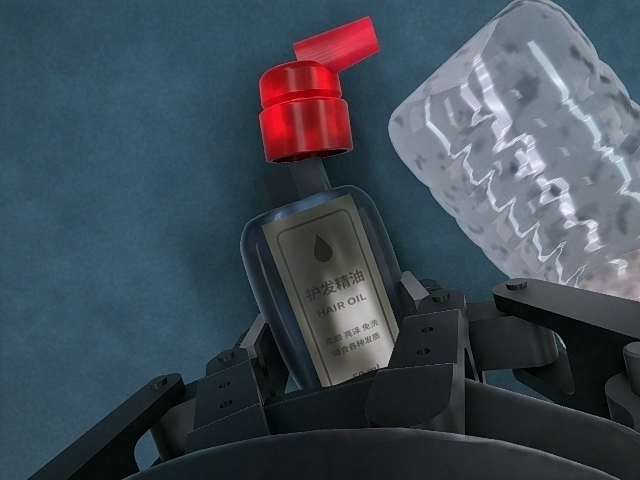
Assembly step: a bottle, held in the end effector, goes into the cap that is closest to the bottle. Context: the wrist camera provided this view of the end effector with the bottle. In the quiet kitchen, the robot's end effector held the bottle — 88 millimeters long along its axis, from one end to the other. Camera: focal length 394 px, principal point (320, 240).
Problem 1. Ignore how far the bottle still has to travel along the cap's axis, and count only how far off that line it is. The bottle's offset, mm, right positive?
-9.1 mm
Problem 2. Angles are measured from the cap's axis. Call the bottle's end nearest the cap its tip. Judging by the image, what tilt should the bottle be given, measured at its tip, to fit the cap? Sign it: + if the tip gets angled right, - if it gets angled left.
11.5°
